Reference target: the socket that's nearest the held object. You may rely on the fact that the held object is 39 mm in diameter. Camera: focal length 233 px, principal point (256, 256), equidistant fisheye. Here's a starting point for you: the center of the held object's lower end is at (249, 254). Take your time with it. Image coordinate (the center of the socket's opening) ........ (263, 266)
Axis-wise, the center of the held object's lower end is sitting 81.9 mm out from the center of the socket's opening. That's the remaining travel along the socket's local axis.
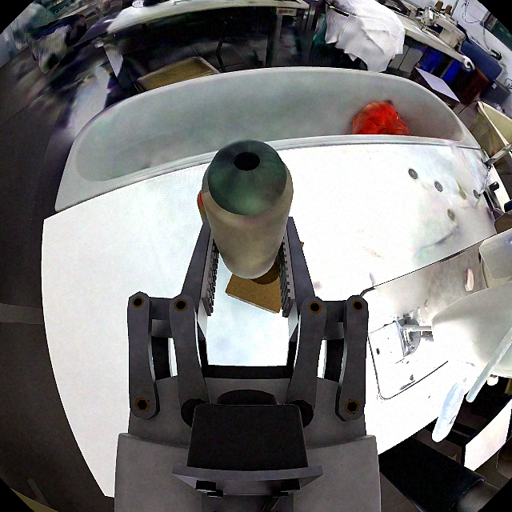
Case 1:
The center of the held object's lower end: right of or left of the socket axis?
Left
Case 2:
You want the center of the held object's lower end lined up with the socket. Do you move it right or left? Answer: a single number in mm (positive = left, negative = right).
-17
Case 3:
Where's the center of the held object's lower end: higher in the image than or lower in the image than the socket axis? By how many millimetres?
8 mm lower
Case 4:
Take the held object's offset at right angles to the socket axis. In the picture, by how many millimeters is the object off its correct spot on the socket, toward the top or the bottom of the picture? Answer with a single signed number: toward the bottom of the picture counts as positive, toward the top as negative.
+8 mm
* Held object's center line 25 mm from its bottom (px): (248, 245)
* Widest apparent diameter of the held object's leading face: 49 px
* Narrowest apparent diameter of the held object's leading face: 47 px
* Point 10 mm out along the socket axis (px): (264, 264)
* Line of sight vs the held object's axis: 14 degrees
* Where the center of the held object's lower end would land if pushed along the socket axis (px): (247, 273)
